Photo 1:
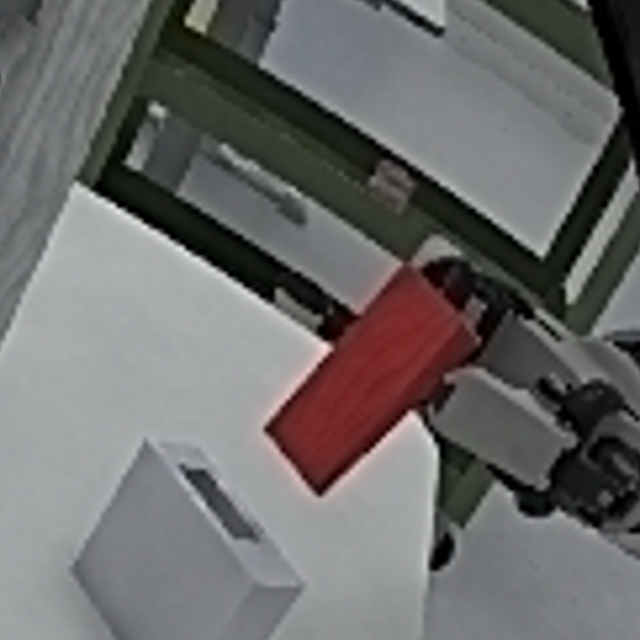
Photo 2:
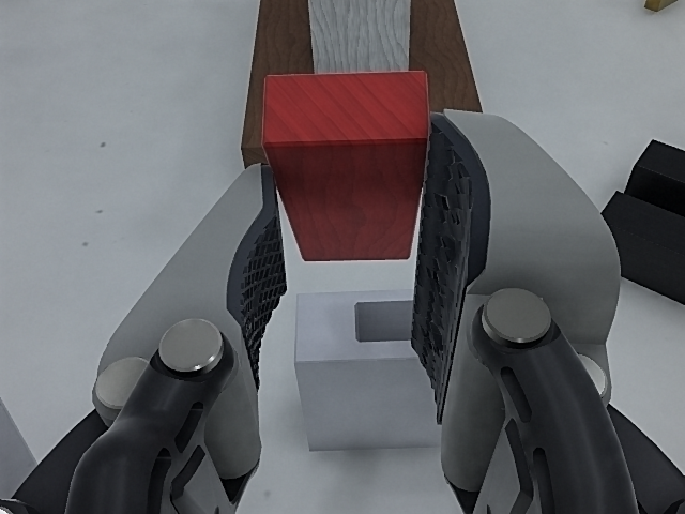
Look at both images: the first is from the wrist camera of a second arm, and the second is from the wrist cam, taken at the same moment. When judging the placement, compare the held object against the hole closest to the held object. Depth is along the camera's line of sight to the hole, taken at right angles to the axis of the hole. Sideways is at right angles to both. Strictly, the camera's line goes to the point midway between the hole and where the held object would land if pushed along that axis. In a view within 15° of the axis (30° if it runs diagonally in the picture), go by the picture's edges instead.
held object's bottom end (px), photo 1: (290, 463)
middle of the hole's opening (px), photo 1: (219, 503)
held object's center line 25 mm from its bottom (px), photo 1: (347, 404)
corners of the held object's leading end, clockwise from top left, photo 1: (260, 427), (268, 434), (320, 500), (313, 493)
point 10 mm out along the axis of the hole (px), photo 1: (234, 478)
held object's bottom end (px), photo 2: (356, 252)
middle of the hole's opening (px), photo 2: (410, 319)
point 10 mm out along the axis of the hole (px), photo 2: (411, 298)
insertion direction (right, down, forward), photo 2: [0.04, 0.67, 0.74]
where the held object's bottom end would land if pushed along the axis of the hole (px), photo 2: (358, 318)
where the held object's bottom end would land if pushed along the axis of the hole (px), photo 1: (243, 537)

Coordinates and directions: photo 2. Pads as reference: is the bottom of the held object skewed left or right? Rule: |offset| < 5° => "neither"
neither

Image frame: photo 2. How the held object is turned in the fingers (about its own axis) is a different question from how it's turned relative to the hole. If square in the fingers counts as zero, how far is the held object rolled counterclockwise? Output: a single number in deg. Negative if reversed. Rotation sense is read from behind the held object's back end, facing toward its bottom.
0

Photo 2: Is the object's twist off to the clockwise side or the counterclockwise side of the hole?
clockwise

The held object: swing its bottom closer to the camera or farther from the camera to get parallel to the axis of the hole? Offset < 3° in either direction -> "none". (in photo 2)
closer

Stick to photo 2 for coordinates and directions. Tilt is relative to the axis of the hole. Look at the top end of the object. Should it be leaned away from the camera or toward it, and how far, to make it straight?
Away from the camera, 21 degrees

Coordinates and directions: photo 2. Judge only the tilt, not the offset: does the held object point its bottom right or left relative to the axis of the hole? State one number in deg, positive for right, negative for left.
-1

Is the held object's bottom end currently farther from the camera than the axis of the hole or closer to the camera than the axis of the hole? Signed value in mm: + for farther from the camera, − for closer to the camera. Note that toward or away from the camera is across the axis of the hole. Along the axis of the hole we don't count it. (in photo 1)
-9

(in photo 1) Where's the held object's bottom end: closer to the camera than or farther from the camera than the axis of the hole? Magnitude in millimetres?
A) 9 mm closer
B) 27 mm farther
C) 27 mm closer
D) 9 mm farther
A

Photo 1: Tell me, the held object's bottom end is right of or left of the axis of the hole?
right

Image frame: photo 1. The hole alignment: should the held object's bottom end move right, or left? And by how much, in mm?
12 mm left

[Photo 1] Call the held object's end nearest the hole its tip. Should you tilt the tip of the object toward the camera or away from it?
away

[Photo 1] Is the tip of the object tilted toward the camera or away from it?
toward
